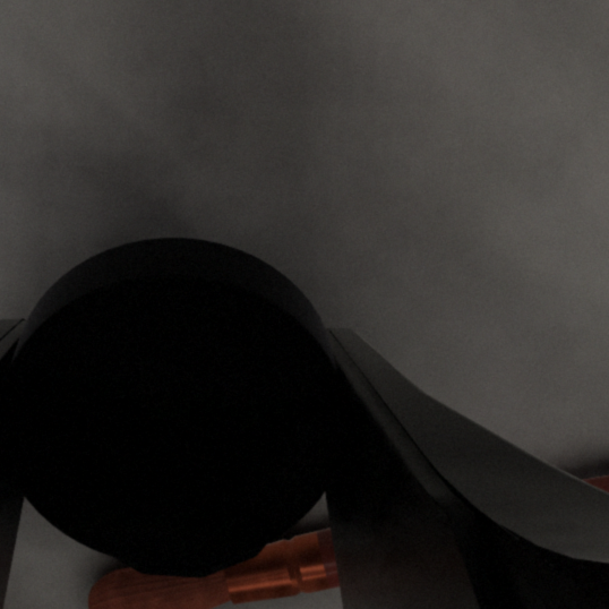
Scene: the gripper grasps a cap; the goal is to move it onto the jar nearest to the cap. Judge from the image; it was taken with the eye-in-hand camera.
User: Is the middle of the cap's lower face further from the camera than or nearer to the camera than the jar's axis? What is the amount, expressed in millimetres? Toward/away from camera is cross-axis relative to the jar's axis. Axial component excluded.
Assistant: 28 mm nearer

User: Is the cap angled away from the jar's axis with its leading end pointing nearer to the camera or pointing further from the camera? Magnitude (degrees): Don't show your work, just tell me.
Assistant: 6 degrees nearer

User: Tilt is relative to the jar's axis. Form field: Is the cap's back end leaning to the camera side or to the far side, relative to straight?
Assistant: The back end leans 6° to the far side.

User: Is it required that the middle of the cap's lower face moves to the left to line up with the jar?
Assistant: no

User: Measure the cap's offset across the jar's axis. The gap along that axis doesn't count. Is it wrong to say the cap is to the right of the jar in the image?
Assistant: Yes

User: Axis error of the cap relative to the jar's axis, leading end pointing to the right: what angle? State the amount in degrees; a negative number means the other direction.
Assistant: 0

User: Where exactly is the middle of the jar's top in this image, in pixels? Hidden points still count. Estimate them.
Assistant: (181, 480)

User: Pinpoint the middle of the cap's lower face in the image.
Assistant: (175, 381)

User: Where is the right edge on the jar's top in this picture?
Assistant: (299, 483)

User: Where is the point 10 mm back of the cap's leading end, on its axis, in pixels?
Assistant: (173, 421)

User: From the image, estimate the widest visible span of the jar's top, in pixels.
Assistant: 233

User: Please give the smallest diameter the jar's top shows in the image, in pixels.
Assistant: 202

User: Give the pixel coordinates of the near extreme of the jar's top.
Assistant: (185, 373)

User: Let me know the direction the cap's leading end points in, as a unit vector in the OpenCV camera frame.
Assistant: [-0.01, -0.39, 0.92]

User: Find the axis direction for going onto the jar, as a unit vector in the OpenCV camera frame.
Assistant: [-0.01, -0.29, 0.96]

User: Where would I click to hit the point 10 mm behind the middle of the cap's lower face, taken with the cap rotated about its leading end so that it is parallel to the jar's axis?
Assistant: (173, 415)

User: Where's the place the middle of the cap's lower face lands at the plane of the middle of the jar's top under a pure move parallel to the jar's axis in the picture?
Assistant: (177, 334)
